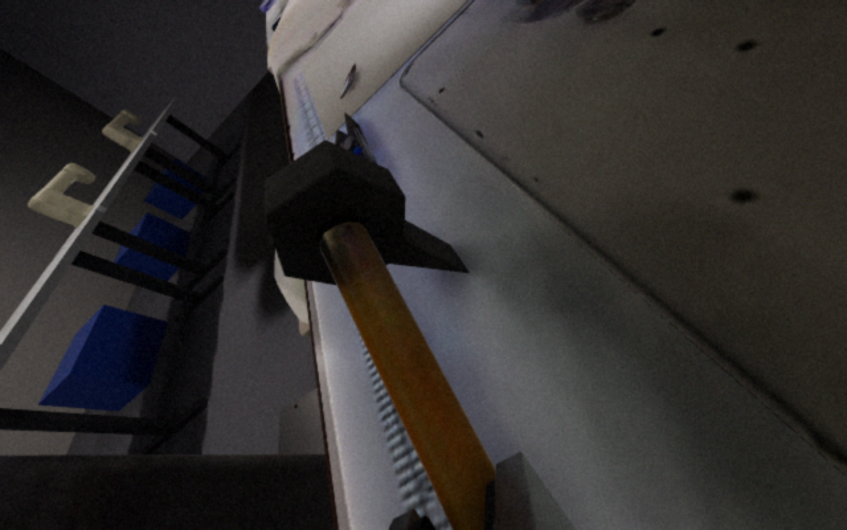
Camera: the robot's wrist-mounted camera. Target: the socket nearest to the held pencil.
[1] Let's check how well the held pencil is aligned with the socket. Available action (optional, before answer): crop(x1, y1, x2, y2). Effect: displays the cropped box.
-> crop(230, 150, 520, 440)
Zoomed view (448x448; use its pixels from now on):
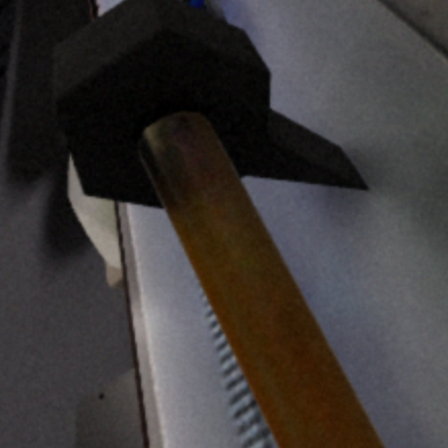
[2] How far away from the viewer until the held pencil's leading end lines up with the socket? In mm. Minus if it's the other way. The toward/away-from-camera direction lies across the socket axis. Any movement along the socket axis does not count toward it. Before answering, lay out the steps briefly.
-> Leading end at (171, 132), socket at (176, 136)
Gap along the axis ≈ 4.1 mm
Pushed straight in, it lands at (167, 116)
Its miss has a component of 21.6 px toward the viewer
Scale that way ≈ 5.0 px/mm
Offset = 21.6 / 5.0 = 4.3 mm
=> 4.3
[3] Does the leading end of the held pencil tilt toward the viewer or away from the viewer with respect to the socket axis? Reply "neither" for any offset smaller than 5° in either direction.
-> toward
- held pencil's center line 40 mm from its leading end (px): (297, 378)
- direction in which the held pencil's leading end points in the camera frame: [-0.49, -0.78, 0.39]
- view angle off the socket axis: 38°
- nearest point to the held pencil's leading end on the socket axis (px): (181, 152)
